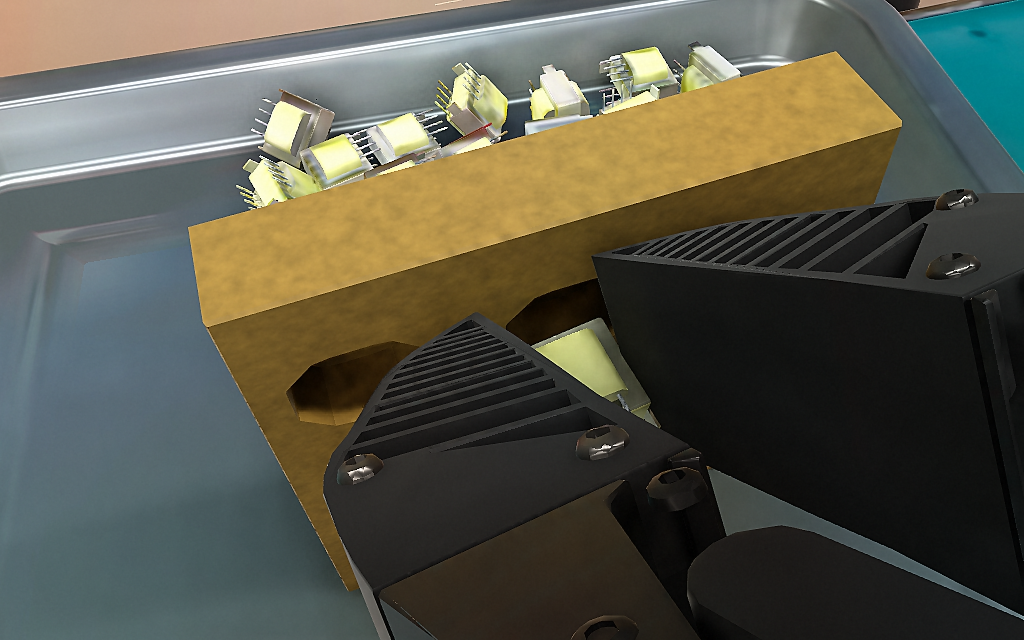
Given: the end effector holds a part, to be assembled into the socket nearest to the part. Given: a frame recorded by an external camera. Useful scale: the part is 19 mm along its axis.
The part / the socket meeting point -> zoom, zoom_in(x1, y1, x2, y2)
zoom_in(320, 120, 740, 540)
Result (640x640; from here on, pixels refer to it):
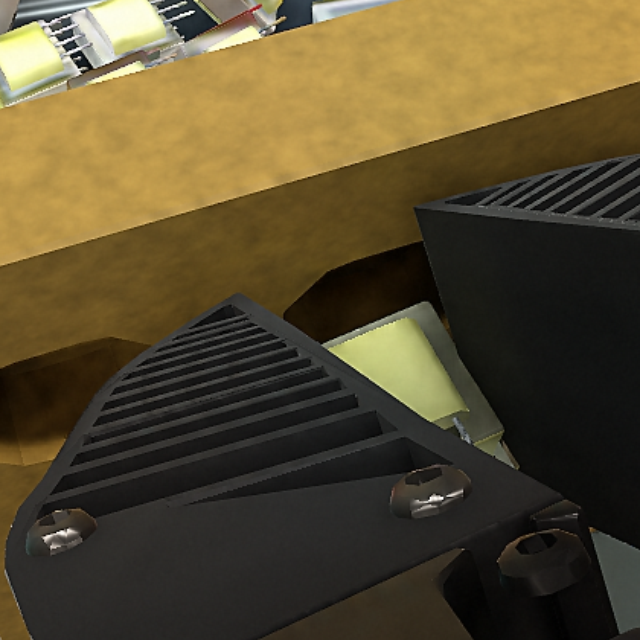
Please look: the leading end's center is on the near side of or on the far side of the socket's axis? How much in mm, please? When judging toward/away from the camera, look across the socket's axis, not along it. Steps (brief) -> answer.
Leading end at [341, 349], socket at [385, 305]
Gap along the axis ≈ 5.3 mm
Pushed straight in, it lands at [321, 306]
Its miss has a component of 26.2 px to the near side
Scale that way ≈ 6.08 px/mm
Offset = 26.2 / 6.08 = 4.3 mm
Final answer: near side, 4.3 mm
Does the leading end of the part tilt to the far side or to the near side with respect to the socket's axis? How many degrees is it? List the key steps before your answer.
Leading end at [341, 349]
10 mm back along its center line: [391, 440]
If it were straight, that would be at [379, 435]
The difference has a component of 11.7 px to the far side
At about 5.71 px/mm, that's 11.7 / 5.71 = 2.0 mm
Its tail end leans asin(2.0 / 10) = 12° that way, so its leading end points to the near side
Final answer: near side, 12°
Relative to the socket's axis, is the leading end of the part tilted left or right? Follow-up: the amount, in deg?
left, 4°
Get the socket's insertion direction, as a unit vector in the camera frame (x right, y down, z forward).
[-0.32, -0.74, 0.60]
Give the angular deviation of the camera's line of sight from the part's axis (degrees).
68°
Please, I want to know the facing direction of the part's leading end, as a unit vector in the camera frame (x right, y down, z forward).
[-0.43, -0.80, 0.42]
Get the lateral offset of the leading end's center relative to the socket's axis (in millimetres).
7.0 mm
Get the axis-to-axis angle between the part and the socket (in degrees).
13°
